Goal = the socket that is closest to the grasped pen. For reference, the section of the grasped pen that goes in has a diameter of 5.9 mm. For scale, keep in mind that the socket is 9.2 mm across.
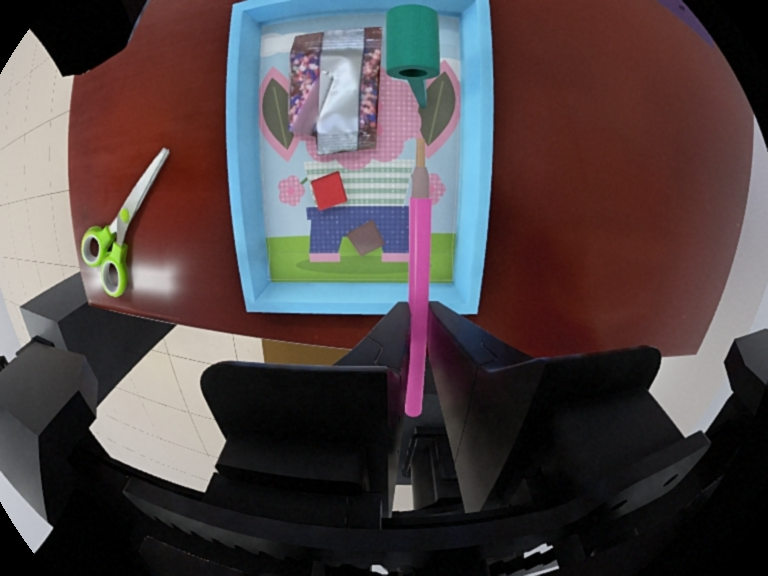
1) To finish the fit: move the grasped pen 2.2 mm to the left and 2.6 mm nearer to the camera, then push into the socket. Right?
Not yet. That move goes the wrong way. Shift the grasped pen 2.2 mm to the left and 2.6 mm further from the camera. Then slide it straight in.
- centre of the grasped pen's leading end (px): (420, 138)
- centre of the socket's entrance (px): (413, 73)
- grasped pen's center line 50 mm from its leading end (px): (418, 288)
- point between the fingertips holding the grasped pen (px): (415, 314)
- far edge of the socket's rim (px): (413, 77)
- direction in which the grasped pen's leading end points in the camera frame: [-0.01, -0.93, -0.37]
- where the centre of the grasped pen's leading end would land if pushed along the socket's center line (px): (420, 71)
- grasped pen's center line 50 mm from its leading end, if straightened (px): (416, 287)
